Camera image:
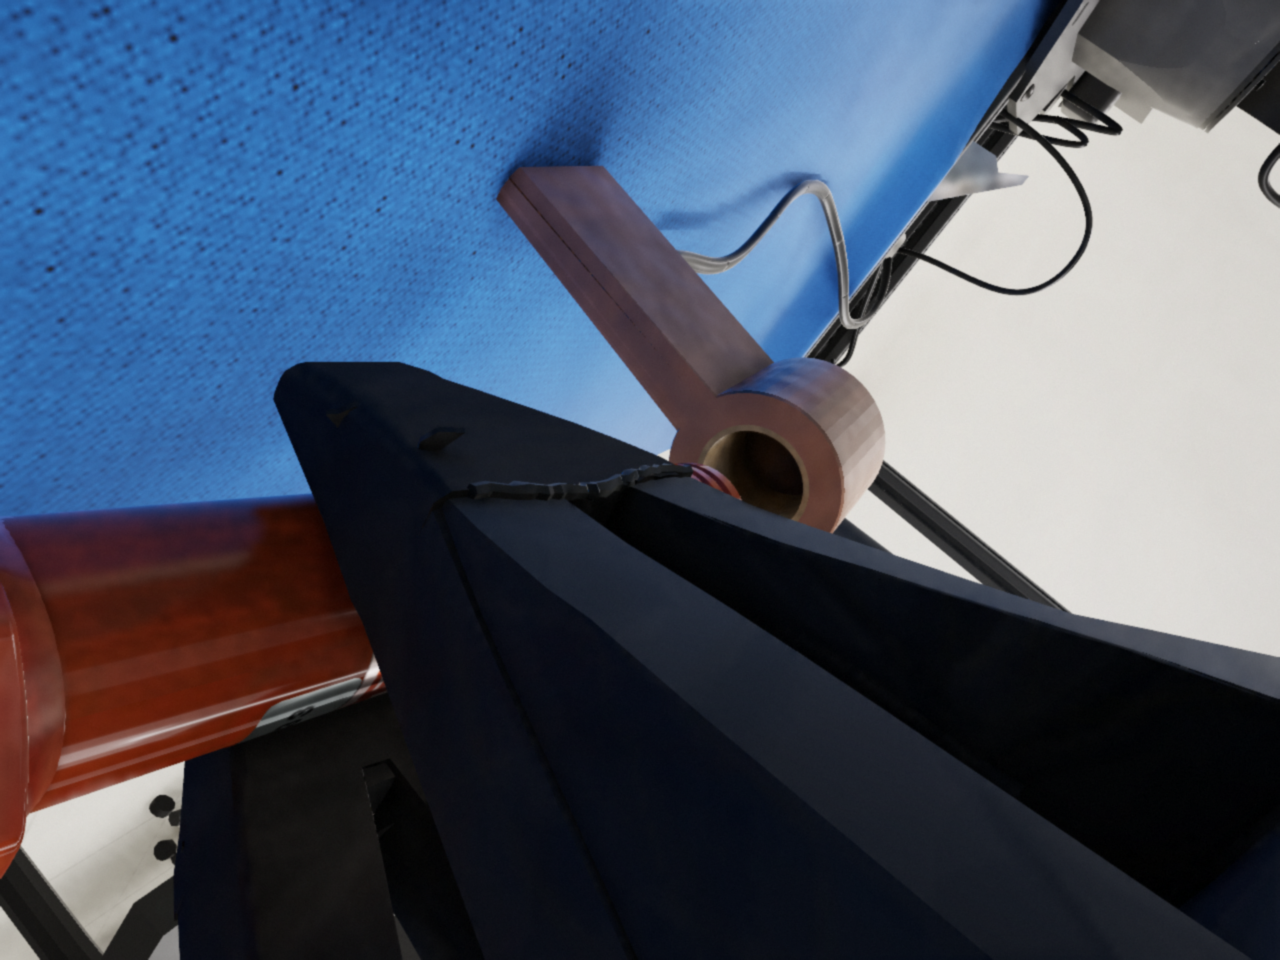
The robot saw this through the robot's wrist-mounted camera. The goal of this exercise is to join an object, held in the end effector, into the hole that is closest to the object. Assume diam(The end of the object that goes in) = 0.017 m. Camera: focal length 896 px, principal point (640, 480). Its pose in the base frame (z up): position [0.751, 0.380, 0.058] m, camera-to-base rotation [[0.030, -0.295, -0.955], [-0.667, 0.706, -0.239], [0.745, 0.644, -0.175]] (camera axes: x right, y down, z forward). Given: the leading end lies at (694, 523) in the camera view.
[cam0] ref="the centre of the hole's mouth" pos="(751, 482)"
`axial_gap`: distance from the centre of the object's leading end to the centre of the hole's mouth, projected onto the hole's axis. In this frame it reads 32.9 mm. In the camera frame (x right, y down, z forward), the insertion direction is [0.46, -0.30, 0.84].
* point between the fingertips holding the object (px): (251, 499)
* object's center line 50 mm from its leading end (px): (434, 575)
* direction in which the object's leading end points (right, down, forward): [0.52, -0.05, 0.85]
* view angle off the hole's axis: 28 deg
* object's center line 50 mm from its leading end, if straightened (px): (471, 710)
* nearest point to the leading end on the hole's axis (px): (668, 553)
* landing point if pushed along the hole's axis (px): (773, 456)
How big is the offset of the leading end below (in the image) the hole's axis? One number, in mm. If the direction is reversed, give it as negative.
-5.3
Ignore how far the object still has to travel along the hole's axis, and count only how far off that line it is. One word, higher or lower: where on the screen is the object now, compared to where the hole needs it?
higher
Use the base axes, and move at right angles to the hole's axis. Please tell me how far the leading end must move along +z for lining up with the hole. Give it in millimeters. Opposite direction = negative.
-0.3
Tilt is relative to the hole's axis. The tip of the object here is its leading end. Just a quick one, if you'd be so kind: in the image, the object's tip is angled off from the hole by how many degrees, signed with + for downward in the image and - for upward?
+14°
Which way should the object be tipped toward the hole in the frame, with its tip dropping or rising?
rising
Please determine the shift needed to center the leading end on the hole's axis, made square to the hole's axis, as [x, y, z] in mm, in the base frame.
[-4.7, 4.5, -0.3]
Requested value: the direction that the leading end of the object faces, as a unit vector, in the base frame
[-0.78, -0.59, 0.21]
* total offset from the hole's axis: 6.5 mm
